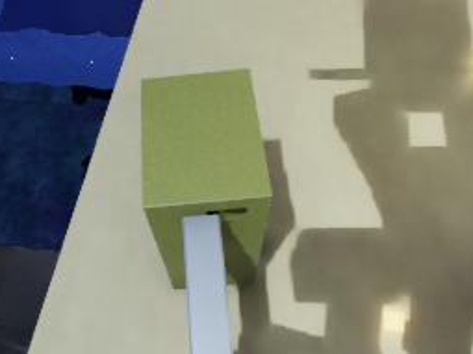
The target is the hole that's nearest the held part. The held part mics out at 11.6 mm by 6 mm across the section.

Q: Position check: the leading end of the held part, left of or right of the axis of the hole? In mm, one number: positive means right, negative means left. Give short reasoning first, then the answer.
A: Leading end at (201,219), hole at (226,215)
Gap along the axis ≈ 1.0 mm
Pushed straight in, it lands at (200,217)
Its miss has a component of 26.2 px left
Scale that way ≈ 3.17 px/mm
Offset = 26.2 / 3.17 = 8.3 mm
=> -8.3
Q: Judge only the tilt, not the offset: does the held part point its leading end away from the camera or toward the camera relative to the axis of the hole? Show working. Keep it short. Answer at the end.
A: If it were straight, the held part would be seen about 62° from end-on
It's seen about 65° from end-on
Its rear end leans 65 - 62 = 3° away from the camera, so its leading end points toward the camera
=> Toward
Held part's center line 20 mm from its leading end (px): (205,281)
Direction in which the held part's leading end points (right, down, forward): [-0.07, -0.92, 0.38]
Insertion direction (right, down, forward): [-0.07, -0.90, 0.43]
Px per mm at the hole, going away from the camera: 1.5
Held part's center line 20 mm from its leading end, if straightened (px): (206,279)
